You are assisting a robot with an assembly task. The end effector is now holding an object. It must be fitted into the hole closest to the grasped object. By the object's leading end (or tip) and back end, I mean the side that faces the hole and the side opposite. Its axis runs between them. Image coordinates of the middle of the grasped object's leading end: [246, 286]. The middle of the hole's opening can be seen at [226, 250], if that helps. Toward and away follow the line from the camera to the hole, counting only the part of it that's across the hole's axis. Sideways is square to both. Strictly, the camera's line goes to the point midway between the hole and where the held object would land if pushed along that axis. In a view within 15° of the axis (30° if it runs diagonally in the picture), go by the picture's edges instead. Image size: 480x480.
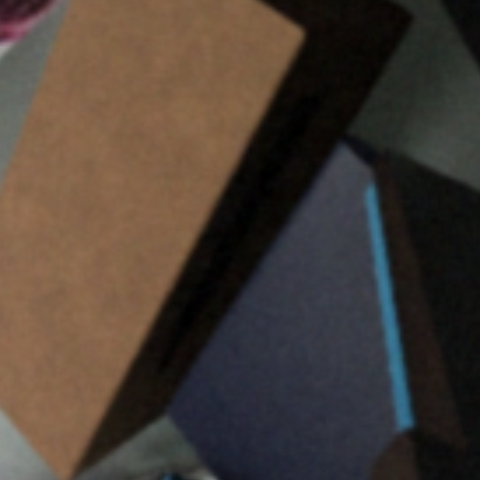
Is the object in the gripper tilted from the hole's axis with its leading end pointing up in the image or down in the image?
up
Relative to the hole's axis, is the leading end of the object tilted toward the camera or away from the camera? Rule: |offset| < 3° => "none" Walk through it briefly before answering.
If it were straight, the object would be seen about 76° from end-on
It's seen about 71° from end-on
Its back end leans 76 - 71 = 5° toward the camera, so its leading end points away from the camera
Final answer: away
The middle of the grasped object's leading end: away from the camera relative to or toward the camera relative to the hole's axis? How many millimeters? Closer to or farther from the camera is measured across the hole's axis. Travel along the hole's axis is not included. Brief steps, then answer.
Leading end at [246, 286], hole at [226, 250]
Gap along the axis ≈ 8.7 mm
Pushed straight in, it lands at [207, 252]
Its miss has a component of 13.3 px toward the camera
Scale that way ≈ 1.73 px/mm
Offset = 13.3 / 1.73 = 7.7 mm
Final answer: toward, 7.7 mm
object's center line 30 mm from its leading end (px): [381, 438]
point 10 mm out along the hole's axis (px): [270, 287]
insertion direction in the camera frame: [-0.69, -0.56, 0.45]
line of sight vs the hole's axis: 73°
